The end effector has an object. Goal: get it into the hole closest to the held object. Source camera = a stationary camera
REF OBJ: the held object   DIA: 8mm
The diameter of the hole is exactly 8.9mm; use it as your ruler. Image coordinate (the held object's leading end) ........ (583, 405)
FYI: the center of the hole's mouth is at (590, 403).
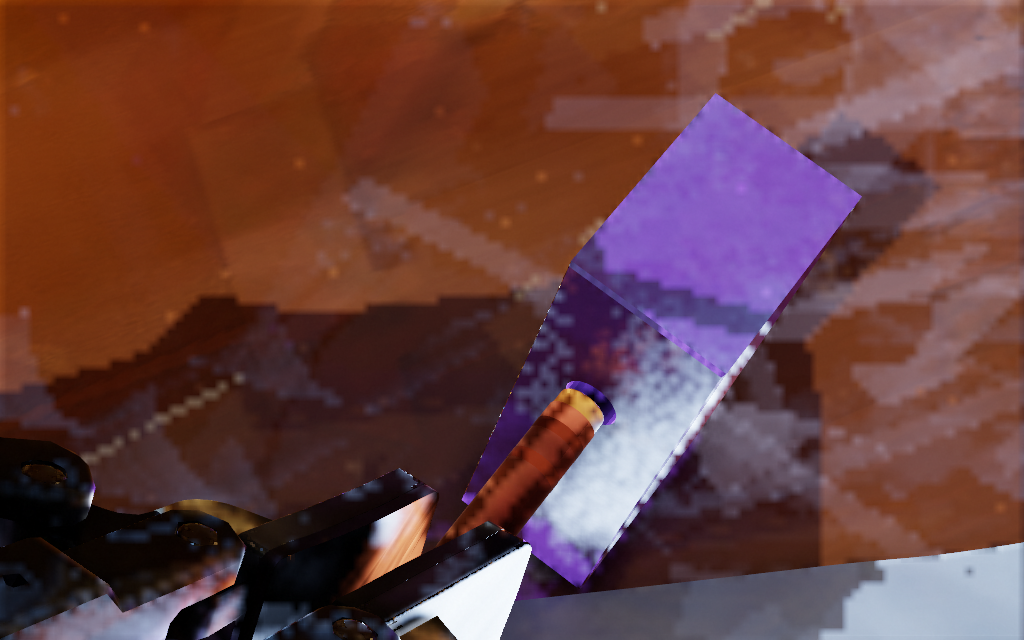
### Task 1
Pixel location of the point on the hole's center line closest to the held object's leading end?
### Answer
(582, 413)
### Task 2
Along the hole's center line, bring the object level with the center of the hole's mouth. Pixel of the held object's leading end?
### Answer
(591, 395)
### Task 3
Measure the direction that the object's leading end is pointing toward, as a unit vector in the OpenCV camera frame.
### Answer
[0.58, -0.69, 0.43]
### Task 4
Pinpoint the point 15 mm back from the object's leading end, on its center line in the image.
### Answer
(524, 480)
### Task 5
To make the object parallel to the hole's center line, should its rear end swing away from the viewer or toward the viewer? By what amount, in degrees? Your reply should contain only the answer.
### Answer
3.7° toward
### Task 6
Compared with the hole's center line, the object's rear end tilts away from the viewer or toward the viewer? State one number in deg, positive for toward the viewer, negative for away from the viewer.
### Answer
-3.7
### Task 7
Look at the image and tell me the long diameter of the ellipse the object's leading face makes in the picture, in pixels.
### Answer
52
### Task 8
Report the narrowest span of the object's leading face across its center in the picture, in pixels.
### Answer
22
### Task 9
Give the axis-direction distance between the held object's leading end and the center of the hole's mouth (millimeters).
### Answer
2.2
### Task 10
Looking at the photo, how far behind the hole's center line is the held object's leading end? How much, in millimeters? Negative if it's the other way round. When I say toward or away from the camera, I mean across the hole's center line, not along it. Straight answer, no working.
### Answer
-1.9
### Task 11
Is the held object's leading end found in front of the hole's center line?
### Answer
Yes
